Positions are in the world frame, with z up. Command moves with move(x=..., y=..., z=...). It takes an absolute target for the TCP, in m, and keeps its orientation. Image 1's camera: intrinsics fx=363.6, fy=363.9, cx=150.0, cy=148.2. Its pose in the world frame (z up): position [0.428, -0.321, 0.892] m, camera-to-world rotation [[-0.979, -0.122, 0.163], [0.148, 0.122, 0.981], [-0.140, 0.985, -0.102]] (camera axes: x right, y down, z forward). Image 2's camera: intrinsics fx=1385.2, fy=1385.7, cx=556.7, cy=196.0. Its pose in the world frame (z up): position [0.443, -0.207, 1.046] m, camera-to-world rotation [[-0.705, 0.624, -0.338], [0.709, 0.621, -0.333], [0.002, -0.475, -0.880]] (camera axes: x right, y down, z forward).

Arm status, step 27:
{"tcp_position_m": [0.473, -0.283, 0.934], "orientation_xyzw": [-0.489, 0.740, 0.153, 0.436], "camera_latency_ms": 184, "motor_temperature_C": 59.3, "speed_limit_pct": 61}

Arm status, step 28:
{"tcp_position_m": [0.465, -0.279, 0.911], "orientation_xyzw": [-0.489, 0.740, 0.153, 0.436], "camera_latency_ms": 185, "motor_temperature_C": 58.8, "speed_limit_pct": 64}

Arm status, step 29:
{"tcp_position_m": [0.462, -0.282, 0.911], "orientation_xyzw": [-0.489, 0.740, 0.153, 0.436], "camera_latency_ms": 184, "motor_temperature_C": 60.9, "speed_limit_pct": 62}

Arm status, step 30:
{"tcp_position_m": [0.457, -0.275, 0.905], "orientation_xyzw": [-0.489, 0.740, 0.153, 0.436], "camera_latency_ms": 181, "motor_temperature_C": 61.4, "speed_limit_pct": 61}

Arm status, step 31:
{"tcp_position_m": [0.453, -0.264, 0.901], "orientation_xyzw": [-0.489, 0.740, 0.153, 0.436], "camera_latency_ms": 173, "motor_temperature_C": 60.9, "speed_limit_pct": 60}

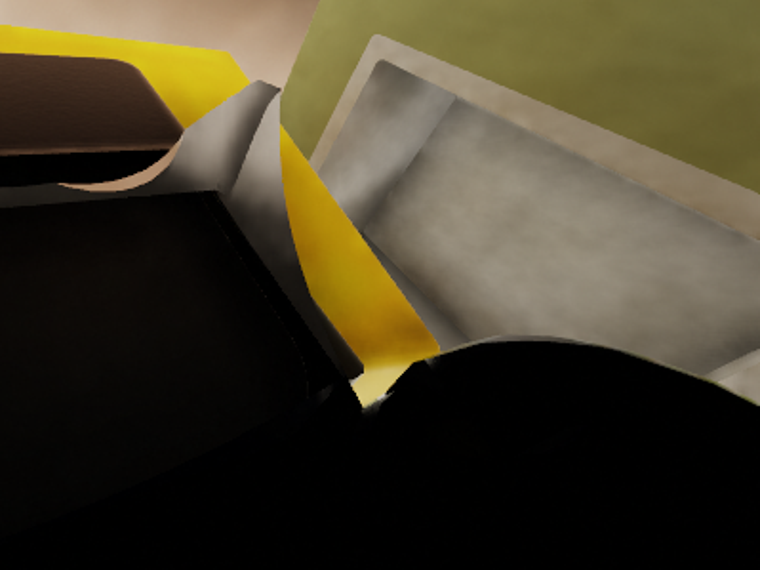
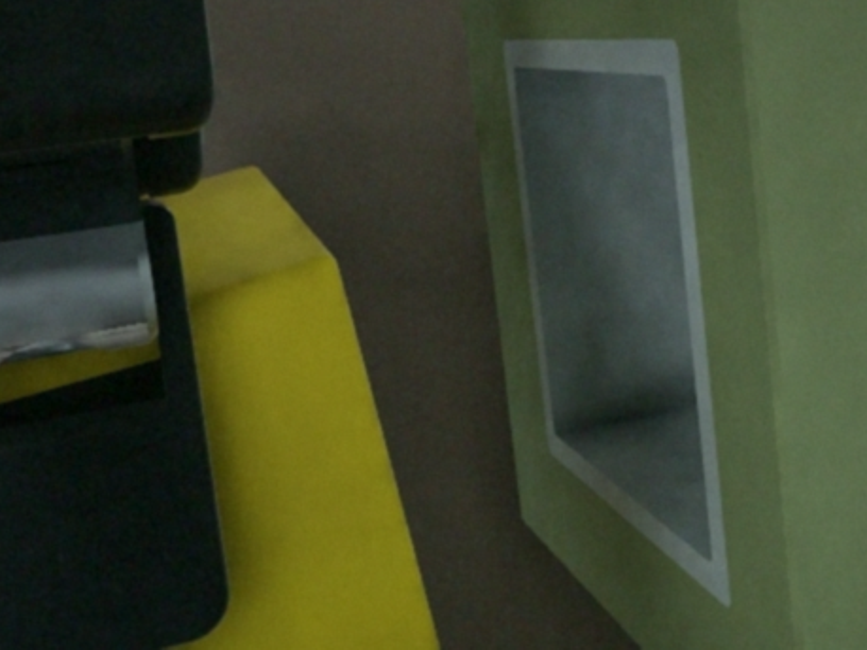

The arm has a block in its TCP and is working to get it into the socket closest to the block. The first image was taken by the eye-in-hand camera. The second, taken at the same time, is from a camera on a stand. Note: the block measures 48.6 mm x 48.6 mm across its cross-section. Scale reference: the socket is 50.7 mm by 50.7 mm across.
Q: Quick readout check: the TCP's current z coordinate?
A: 0.901
